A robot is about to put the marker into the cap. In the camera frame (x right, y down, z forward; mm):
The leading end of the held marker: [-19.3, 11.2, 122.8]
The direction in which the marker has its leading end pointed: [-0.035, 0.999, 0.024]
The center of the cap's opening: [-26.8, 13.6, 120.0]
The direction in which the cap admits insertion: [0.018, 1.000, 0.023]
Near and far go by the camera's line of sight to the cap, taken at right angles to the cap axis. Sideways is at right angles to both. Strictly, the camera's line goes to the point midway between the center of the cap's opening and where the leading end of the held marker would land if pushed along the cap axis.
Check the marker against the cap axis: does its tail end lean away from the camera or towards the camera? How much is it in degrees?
towards, 1°

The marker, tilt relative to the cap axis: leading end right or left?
left

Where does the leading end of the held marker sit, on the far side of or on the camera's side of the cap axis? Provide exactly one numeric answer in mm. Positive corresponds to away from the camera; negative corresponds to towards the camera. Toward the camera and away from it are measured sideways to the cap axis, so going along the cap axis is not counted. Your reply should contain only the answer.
1.4

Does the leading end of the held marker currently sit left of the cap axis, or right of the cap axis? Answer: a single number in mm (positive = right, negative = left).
7.9
